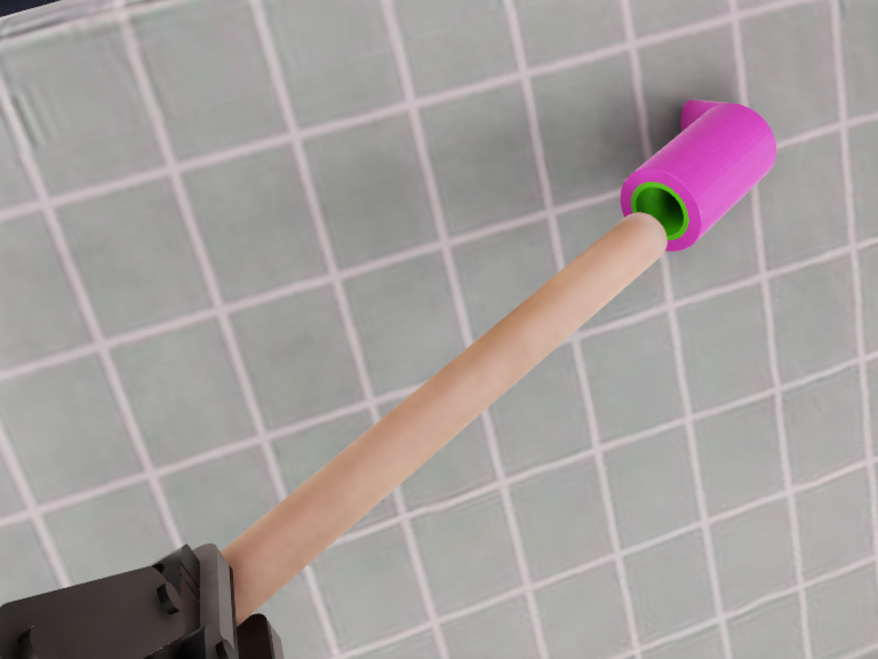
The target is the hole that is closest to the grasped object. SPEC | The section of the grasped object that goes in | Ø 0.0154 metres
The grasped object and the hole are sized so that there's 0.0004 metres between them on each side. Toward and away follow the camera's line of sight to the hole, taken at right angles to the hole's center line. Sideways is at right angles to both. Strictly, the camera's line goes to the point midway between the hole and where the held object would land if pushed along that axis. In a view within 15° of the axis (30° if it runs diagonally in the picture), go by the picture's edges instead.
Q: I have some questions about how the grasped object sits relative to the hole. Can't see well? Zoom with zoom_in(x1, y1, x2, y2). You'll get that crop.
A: zoom_in(510, 120, 720, 330)
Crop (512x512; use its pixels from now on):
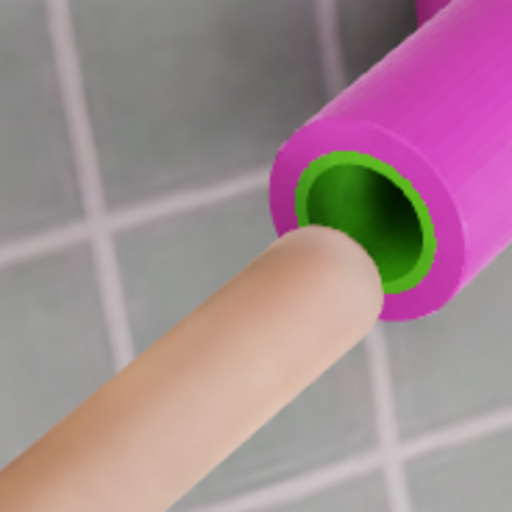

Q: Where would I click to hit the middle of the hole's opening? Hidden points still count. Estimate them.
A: (363, 223)

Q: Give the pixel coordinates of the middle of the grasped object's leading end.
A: (344, 268)

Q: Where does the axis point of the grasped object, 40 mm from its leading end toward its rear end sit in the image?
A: (125, 455)

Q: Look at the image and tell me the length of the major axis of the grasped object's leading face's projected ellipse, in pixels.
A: 111 px

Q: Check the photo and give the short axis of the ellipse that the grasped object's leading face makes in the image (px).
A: 71 px

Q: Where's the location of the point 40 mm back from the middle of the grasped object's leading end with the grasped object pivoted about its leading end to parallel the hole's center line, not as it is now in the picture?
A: (147, 445)

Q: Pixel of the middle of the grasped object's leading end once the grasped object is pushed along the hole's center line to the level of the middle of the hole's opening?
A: (375, 239)

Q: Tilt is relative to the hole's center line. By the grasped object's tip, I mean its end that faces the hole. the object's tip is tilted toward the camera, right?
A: yes

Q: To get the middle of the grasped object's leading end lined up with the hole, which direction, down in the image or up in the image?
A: up

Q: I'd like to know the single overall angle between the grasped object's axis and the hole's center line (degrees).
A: 6.3°
